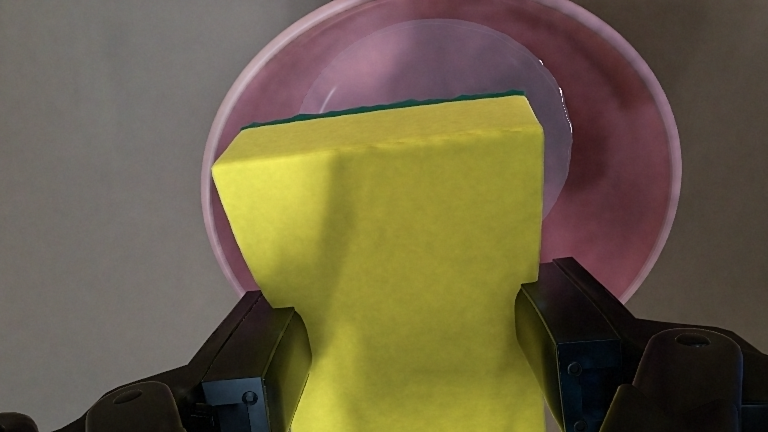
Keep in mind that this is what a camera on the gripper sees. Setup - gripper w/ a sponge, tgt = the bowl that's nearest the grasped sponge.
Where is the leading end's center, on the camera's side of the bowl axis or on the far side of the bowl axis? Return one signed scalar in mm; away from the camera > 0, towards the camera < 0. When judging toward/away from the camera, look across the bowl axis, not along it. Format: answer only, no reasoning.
9.3
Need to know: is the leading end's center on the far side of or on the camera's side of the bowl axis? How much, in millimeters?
9.3 mm to the far side
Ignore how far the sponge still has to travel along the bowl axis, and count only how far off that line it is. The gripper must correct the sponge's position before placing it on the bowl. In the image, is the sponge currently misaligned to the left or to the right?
To the left
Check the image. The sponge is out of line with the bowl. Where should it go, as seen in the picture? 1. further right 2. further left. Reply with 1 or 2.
1
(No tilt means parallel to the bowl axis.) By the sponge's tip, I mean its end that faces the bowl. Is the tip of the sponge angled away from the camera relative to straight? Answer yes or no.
yes
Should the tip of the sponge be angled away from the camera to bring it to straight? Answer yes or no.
no
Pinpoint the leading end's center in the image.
[403, 275]
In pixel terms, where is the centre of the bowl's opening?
[437, 224]
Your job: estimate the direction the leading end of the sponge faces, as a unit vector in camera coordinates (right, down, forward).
[0.03, -0.45, 0.89]
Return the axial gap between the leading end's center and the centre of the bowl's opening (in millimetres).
11.2
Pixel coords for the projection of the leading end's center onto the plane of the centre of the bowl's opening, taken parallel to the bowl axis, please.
[403, 252]
